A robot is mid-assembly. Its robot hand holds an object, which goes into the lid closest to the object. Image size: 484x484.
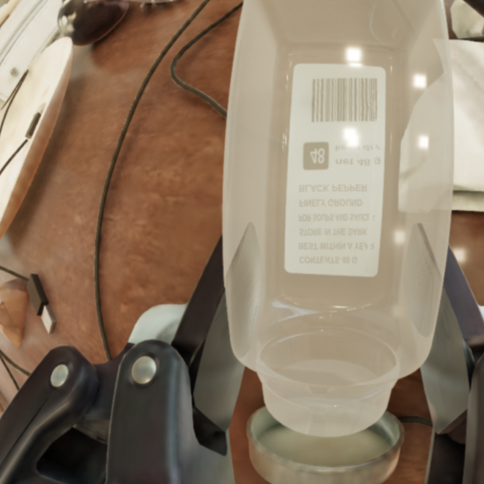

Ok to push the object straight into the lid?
No. Tilt the object's back end 17.8° away from the camera, pivoting on its leading end. Shift the object 3 mm toward the camera. Then push it straight in.
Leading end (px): [326, 392]
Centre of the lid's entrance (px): [325, 425]
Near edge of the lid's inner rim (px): [323, 466]
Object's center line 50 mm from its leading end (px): [335, 217]
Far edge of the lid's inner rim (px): [327, 399]
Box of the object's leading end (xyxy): [263, 360, 388, 437]
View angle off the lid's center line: 62.2°
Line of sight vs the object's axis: 51.0°
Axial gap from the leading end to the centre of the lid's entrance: 10 mm
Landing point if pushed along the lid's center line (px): [324, 420]
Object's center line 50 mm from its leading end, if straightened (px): [335, 222]
